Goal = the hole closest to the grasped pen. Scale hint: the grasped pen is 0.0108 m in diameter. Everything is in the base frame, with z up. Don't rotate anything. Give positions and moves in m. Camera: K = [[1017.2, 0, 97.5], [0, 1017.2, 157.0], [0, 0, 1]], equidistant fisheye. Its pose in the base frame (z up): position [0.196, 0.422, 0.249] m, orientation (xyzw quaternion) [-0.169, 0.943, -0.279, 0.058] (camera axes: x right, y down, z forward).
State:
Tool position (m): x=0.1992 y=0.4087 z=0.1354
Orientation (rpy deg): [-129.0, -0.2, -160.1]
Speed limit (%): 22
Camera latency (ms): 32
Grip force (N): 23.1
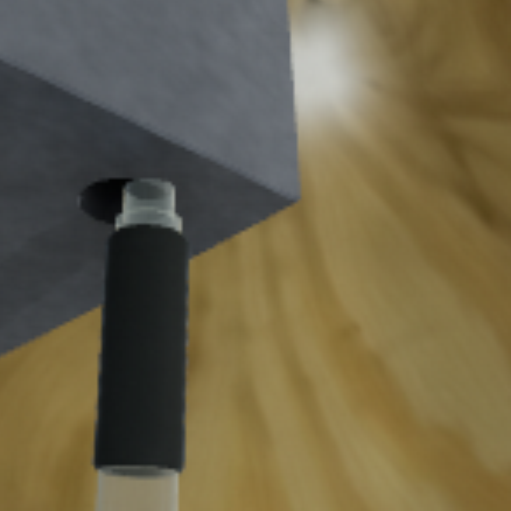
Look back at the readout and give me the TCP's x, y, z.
x=0.1992 y=0.4087 z=0.1354

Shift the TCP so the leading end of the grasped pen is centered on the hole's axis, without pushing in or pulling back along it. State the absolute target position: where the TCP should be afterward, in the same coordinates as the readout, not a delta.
x=0.2024 y=0.4097 z=0.1289
